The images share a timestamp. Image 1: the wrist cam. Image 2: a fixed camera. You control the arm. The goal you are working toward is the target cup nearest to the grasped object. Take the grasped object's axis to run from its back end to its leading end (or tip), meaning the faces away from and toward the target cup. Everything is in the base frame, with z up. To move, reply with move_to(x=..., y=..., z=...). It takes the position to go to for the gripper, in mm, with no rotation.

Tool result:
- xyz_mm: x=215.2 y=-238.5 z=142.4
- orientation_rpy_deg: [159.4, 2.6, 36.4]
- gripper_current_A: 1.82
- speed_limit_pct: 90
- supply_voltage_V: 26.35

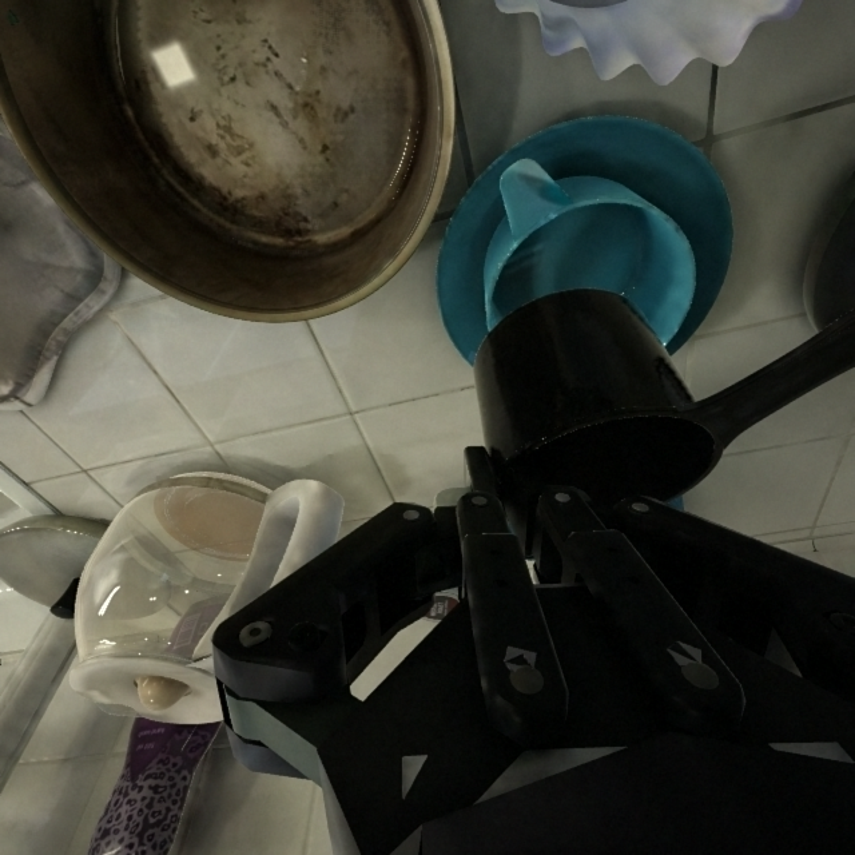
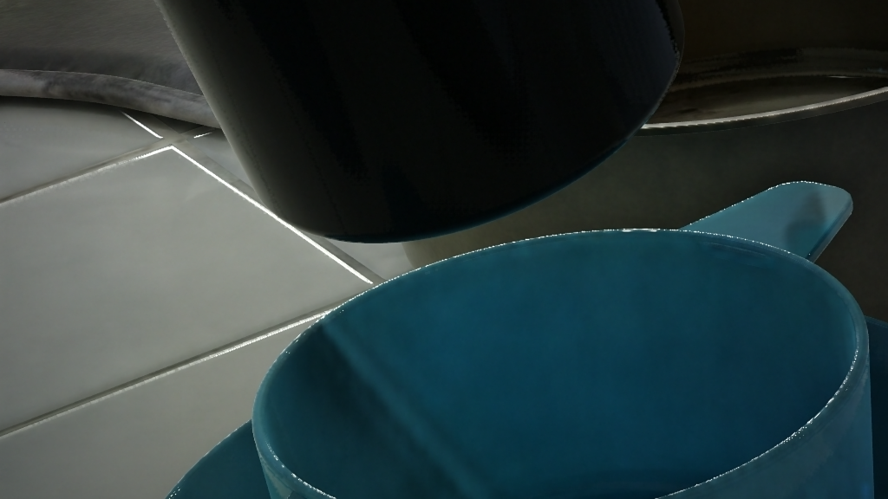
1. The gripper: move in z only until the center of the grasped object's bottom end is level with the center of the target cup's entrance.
move_to(x=215.2, y=-238.5, z=106.7)
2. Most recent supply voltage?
26.35 V
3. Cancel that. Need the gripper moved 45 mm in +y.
move_to(x=215.2, y=-193.5, z=142.4)
